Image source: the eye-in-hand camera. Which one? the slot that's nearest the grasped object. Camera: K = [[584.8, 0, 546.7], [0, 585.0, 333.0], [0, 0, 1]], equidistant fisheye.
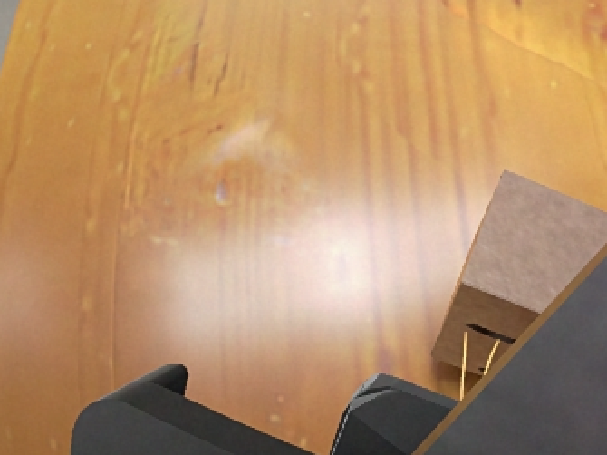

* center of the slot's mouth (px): [502, 338]
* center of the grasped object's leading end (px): [502, 340]
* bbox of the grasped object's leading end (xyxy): [466, 331, 538, 349]
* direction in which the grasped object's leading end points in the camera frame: [0.17, -0.78, 0.60]
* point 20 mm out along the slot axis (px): [485, 398]
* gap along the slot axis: 1.1 mm
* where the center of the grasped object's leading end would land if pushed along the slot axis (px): [503, 337]
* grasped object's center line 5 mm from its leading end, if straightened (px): [497, 355]
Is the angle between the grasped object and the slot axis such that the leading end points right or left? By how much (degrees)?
1° left
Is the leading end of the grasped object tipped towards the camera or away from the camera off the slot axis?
away
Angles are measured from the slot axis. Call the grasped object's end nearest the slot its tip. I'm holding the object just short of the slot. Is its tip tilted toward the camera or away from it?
Away from the camera.
